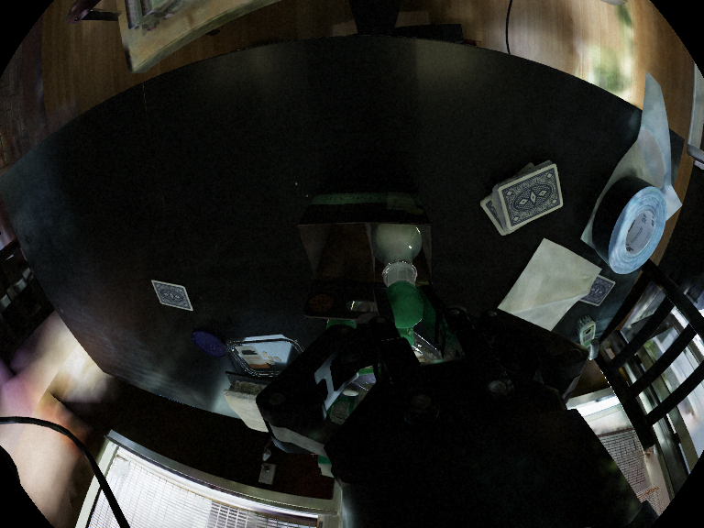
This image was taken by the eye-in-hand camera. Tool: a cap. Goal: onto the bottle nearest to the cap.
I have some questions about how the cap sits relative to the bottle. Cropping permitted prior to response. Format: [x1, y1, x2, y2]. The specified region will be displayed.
[330, 240, 430, 340]
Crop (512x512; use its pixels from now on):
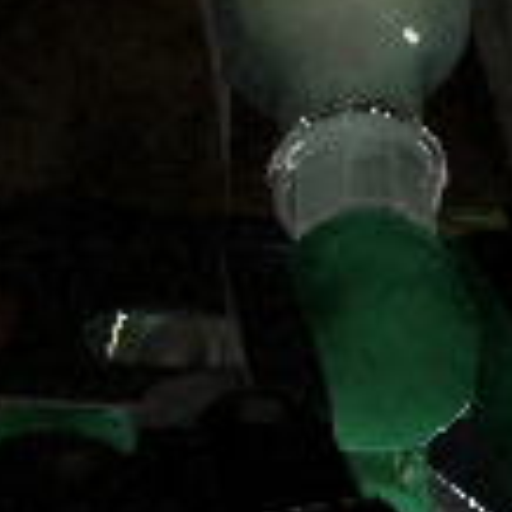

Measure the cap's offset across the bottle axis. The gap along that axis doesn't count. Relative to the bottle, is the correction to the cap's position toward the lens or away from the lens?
Away from the lens

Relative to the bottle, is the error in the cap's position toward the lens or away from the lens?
Toward the lens

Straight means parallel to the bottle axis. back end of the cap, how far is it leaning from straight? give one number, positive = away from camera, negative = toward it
-8°

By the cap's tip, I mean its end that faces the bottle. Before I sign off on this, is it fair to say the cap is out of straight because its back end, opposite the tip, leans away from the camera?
No

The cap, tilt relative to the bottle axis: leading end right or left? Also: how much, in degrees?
left, 7 deg

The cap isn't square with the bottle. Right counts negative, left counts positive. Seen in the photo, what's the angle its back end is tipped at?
-7°

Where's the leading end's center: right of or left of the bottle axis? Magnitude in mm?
left, 0.9 mm

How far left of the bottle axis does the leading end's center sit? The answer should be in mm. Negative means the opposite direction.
0.9
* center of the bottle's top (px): (364, 254)
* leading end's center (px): (361, 293)
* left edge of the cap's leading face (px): (267, 309)
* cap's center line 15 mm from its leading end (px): (383, 360)
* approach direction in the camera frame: [0.08, -0.57, 0.82]
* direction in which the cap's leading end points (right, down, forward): [-0.03, -0.43, 0.90]
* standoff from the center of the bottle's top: 12.6 mm
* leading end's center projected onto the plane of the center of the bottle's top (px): (356, 232)
